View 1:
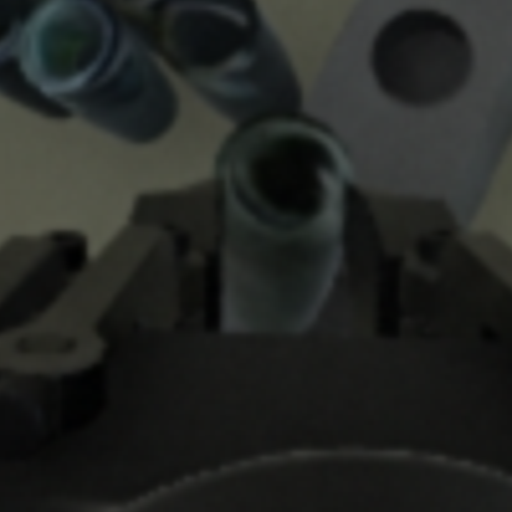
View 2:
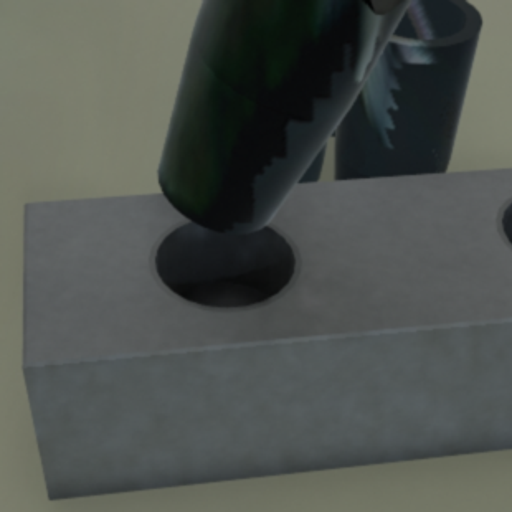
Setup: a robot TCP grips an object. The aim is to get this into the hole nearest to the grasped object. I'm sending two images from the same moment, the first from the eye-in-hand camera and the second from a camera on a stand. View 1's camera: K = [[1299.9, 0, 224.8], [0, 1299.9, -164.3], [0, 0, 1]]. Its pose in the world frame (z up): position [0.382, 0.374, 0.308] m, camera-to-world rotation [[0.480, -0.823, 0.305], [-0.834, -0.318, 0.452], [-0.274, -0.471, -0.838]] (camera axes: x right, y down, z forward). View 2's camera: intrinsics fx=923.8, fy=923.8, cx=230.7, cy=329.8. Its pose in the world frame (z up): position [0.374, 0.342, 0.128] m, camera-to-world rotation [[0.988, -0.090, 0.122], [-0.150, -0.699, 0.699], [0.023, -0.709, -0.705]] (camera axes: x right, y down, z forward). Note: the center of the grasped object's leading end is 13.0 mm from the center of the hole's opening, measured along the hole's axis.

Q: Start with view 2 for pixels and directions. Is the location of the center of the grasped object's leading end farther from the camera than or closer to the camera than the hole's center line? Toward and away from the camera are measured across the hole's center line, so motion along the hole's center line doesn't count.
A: Farther
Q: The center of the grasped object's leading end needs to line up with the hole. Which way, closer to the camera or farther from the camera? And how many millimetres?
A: Closer, 1.3 mm
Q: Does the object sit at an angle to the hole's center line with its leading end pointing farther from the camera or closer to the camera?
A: Farther
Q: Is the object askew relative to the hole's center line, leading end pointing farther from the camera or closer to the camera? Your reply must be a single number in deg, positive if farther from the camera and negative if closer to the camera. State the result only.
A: 5.5
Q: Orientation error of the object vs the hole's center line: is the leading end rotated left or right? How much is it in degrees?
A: Left, 18.4 degrees
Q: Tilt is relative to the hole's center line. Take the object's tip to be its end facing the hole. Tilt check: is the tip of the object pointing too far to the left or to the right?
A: left
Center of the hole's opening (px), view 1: (298, 300)
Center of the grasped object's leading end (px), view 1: (274, 291)
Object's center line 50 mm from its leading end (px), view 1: (283, 179)
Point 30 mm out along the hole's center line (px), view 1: (262, 273)
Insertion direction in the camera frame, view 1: [0.27, 0.47, 0.84]
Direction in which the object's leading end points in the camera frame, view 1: [0.00, 0.65, 0.76]
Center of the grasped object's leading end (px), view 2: (217, 187)
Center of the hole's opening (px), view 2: (225, 259)
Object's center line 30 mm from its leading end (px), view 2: (295, 19)
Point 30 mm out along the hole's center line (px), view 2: (229, 91)
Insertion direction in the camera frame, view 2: [-0.02, 0.71, 0.70]
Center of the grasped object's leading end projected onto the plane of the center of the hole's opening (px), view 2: (216, 254)
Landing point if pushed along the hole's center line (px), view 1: (290, 302)
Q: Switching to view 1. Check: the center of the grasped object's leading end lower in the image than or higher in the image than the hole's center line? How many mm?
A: Lower, 0.3 mm
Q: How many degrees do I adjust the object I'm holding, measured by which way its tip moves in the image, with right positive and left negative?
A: 15.6°
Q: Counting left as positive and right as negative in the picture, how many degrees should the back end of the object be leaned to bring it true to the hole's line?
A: 15.6°
